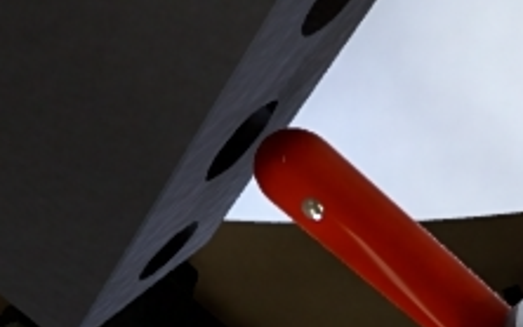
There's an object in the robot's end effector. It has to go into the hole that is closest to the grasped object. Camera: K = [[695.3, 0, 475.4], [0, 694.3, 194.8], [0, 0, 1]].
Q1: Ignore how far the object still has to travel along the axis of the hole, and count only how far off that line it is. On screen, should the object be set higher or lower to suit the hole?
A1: lower
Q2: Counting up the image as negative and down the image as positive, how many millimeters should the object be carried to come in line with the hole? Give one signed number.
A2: +2.9 mm
